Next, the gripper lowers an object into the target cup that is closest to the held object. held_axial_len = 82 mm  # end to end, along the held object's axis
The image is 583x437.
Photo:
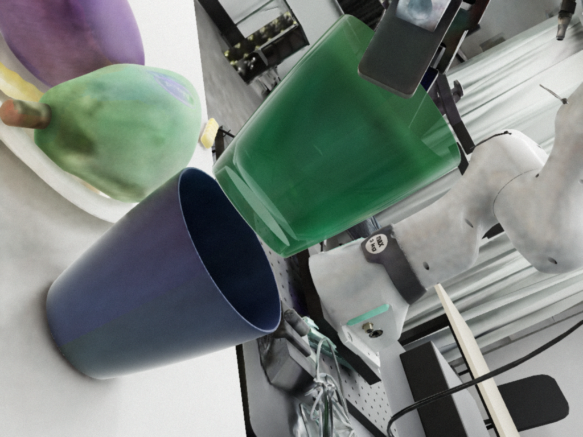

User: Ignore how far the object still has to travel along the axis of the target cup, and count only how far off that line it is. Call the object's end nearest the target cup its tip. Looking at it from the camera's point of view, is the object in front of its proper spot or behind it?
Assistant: behind

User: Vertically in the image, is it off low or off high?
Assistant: High

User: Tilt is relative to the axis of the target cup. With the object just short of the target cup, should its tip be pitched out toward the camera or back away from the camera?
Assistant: Back away from the camera

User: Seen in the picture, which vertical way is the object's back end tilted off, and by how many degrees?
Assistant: Up, 10°

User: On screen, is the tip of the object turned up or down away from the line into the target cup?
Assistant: down

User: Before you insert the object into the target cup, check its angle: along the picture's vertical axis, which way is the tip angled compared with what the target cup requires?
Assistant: Down
